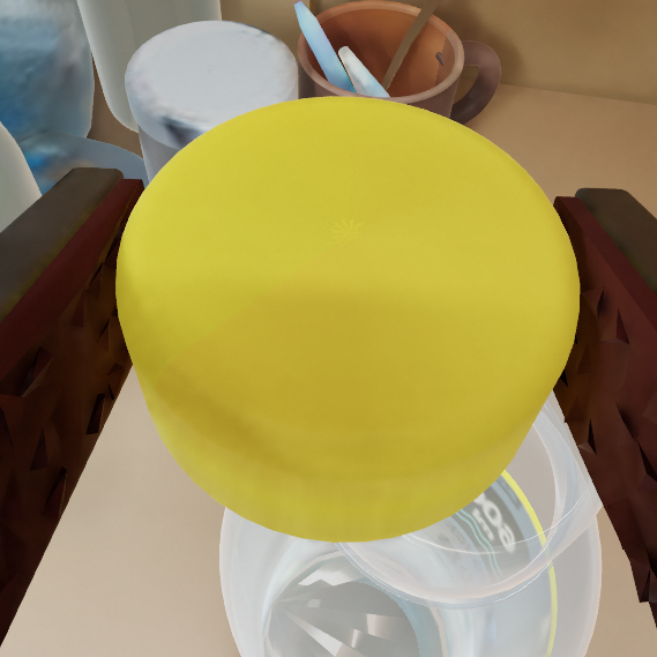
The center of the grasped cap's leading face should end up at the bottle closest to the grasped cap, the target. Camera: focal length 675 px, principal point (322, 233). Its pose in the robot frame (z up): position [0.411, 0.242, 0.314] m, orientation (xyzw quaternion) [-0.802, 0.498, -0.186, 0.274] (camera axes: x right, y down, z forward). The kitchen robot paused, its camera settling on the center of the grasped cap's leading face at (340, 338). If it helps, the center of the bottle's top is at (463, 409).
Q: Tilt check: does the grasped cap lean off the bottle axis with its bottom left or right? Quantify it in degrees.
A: 0°
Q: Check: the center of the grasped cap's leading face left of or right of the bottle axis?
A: left
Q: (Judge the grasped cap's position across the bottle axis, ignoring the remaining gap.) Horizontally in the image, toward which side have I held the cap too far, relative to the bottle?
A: The left.
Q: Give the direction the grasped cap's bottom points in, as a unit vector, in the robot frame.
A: [-0.01, -0.01, -1.00]
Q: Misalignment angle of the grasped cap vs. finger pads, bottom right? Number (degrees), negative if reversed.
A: -1
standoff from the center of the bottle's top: 17.1 mm
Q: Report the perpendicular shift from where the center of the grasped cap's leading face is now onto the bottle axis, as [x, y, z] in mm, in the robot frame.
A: [7.0, -14.5, 0.0]
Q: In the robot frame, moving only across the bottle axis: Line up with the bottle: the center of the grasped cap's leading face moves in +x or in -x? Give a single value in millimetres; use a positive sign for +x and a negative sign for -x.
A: 7.0
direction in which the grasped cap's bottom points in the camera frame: [-0.02, 0.63, 0.78]
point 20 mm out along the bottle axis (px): (500, 326)
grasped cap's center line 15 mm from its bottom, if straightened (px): (348, 251)
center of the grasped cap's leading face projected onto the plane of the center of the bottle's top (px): (333, 407)
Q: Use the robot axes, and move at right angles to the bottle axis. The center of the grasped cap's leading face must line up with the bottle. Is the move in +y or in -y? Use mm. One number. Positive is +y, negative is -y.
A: -14.5
